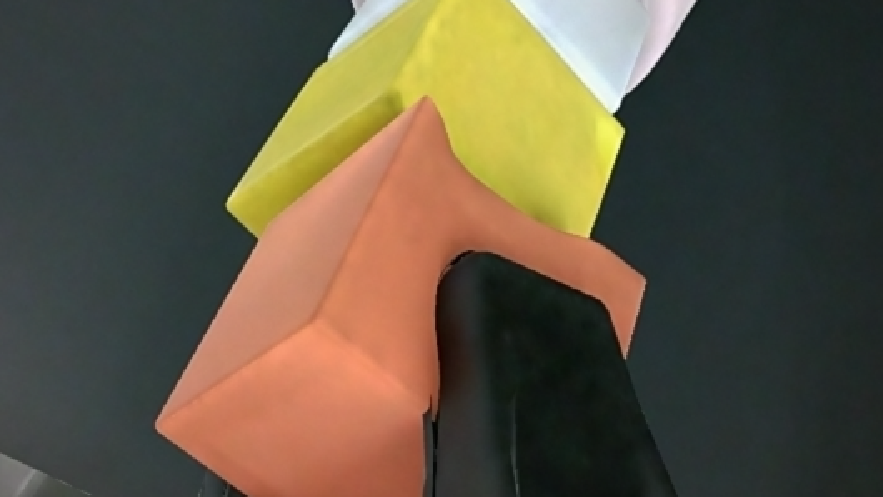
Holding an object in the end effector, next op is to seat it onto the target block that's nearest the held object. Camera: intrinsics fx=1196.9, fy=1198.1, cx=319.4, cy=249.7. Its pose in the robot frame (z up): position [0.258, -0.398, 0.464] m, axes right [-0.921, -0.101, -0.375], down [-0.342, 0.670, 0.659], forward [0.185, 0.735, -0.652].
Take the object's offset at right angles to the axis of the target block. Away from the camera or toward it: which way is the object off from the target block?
toward
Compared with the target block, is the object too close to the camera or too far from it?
Too close
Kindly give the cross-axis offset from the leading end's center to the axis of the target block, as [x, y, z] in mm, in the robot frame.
[7.7, 5.9, 0.0]
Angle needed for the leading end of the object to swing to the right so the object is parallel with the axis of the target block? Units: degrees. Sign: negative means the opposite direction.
1
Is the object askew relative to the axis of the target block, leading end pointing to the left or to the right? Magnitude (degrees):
1 degree left
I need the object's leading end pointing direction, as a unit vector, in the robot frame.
[0.02, -0.04, -1.00]
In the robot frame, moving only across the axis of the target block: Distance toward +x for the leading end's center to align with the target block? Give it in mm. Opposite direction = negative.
7.7
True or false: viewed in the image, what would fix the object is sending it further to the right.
False
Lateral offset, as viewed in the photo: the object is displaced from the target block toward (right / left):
Right
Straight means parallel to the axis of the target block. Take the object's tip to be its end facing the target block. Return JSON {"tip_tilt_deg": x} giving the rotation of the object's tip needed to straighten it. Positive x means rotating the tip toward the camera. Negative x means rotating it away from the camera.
{"tip_tilt_deg": -2}
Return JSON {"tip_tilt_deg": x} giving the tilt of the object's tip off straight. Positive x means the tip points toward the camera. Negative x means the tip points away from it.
{"tip_tilt_deg": 2}
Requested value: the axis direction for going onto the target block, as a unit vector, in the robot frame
[0.00, 0.00, -1.00]
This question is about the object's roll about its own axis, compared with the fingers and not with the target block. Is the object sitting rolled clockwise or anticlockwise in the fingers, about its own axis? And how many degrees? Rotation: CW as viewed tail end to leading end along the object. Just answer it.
5 degrees anticlockwise
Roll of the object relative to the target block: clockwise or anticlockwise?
Anticlockwise
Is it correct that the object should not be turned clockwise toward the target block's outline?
No
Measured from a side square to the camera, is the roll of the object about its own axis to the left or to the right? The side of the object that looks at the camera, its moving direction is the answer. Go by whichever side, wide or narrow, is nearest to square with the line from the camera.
Right
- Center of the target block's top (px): [389, 248]
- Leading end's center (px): [448, 247]
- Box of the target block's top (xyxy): [218, 94, 576, 371]
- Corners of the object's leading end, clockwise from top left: [269, 219], [429, 88], [650, 278], [463, 374]
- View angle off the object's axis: 48 degrees
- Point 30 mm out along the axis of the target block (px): [300, 421]
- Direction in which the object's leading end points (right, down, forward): [0.36, -0.69, 0.63]
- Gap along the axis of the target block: 1.8 mm
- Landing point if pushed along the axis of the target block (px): [453, 237]
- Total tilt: 2 degrees
